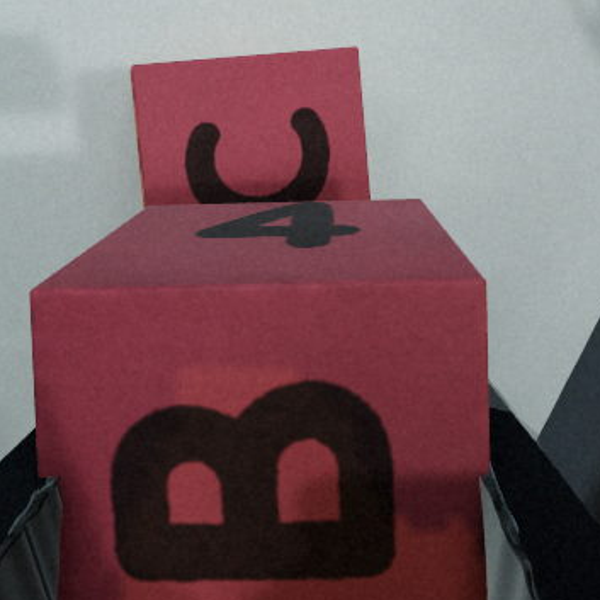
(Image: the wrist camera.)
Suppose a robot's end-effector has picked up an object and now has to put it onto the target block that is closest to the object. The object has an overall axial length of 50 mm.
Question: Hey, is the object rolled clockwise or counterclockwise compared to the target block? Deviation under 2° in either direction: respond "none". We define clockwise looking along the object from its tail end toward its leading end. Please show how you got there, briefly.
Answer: Across its leading end, its midline runs from (152, 339) to (424, 334)
Matched to the target block, that would run from (153, 347) to (424, 325)
So it's rolled about 3° clockwise
Answer: clockwise

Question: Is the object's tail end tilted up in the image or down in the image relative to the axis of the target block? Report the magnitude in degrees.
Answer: 0°

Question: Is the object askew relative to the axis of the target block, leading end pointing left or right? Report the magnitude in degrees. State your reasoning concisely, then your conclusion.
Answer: Leading end at (288, 337)
50 mm back along its center line: (263, 507)
If it were straight, that would be at (381, 499)
The difference has a component of 115.1 px left
At about 8.77 px/mm, that's 115.1 / 8.77 = 13.1 mm
Its tail end leans asin(13.1 / 50) = 15° that way, so its leading end points right
Answer: 15° right

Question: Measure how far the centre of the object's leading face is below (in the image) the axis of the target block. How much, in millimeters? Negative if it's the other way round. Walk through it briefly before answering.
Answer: Leading end at (288, 337), target block at (259, 169)
Gap along the axis ≈ 26.0 mm
Pushed straight on, it lands at (263, 293)
Its miss has a component of 124.5 px down in the image
Scale that way ≈ 4.52 px/mm
Offset = 124.5 / 4.52 = 27.5 mm
Answer: 27.5
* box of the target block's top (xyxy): [129, 45, 377, 301]
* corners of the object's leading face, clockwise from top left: (147, 205), (421, 198), (427, 468), (157, 472)
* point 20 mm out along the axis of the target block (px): (277, 183)
